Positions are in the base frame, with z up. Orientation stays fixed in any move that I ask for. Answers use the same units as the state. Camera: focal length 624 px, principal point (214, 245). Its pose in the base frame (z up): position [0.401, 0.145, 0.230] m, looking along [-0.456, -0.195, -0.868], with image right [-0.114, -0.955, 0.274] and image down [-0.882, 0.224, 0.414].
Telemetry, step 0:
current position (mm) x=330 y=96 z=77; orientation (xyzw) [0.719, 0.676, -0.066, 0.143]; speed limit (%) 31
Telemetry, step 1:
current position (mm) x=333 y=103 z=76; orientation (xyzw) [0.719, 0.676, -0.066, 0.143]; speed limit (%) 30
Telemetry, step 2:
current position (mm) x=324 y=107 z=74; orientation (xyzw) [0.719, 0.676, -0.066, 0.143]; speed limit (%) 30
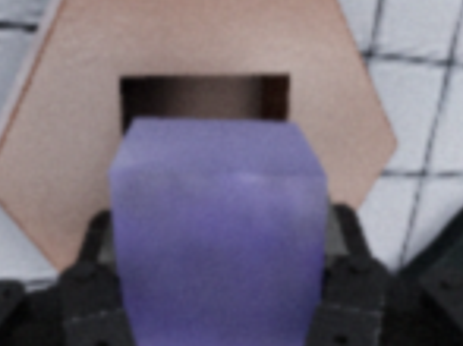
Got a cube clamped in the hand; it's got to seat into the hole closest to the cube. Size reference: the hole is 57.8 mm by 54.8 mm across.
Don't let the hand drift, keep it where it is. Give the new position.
x=324 y=107 z=74
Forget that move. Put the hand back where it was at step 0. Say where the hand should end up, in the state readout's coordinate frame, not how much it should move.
x=330 y=96 z=77
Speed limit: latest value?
30%
